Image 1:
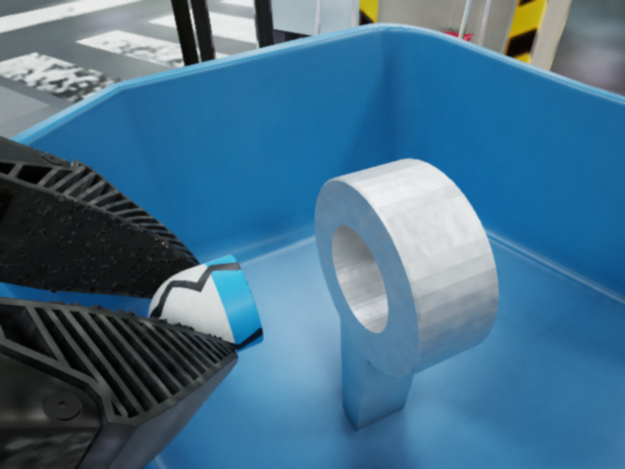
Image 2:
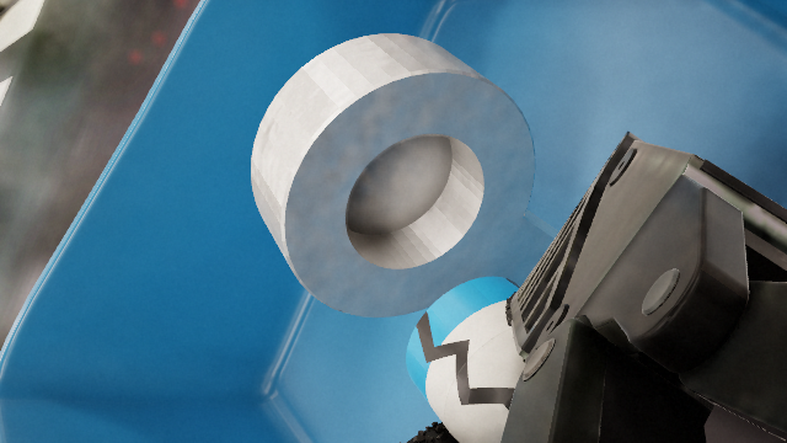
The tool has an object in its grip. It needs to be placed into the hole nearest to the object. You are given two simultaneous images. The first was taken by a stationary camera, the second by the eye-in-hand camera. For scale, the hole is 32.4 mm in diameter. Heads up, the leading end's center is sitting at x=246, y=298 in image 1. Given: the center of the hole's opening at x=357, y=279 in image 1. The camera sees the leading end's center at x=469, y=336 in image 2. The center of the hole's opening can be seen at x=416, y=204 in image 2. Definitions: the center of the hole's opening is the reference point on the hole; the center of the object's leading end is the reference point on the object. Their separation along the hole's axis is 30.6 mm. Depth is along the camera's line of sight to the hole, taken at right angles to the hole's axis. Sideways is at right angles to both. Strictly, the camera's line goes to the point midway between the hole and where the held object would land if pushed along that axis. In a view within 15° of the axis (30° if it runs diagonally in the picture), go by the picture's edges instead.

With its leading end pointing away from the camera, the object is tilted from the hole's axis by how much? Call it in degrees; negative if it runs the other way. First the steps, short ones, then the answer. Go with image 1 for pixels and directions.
If it were straight, the object would be seen about 83° from end-on
It's seen about 82° from end-on
Its tail end leans 83 - 82 = 1° toward the camera, so its leading end points away from the camera
Answer: +1

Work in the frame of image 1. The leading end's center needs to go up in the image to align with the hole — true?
No

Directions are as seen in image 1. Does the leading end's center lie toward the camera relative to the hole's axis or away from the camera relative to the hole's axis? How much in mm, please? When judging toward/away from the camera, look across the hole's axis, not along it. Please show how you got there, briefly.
Image 1: leading end at x=246, y=298, hole at x=357, y=279
Image 2: leading end at x=469, y=336, hole at x=416, y=204
Let g be the gap along the axis, d the offset away from image 1's camera, and s the offset downward in image 1
s ≈ -5.5 mm
In image 1 it looks 32.3 mm out along the axis: 0.93 g + 0.37 d + 0.01 s = 32.3
In image 2 it looks 25.1 mm out along the axis: 0.63 g + 0.7 d + 0.33 s = 25.1
Solving: g = 30.4 mm, d = 11.1 mm
Answer: Away, 11.1 mm

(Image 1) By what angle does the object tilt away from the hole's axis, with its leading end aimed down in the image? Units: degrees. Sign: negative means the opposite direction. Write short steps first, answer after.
Leading end at x=246, y=298
10 mm back along its center line: x=212, y=310
If it were straight, that would be at x=212, y=309
The difference has a component of 1.3 px down in the image
At about 3.53 px/mm, that's 1.3 / 3.53 = 0.4 mm
Its tail end leans asin(0.4 / 10) = 2° that way, so its leading end points up in the image
Answer: -2

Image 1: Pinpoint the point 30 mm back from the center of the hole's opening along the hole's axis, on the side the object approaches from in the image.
x=259, y=314

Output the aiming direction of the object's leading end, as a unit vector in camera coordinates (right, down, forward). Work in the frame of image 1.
[0.89, -0.32, 0.32]

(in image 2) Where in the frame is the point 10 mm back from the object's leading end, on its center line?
x=497, y=369

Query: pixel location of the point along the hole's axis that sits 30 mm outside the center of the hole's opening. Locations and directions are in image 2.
x=486, y=281

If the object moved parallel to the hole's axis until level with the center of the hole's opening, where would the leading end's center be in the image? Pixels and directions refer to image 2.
x=402, y=252

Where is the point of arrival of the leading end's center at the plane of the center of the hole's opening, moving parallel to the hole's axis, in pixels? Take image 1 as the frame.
x=339, y=266

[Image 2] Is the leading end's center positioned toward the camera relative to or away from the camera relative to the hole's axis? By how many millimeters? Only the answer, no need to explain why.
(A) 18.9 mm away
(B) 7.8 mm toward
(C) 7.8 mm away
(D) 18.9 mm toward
C

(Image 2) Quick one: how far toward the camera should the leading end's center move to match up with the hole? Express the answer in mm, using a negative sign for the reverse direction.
+7.8
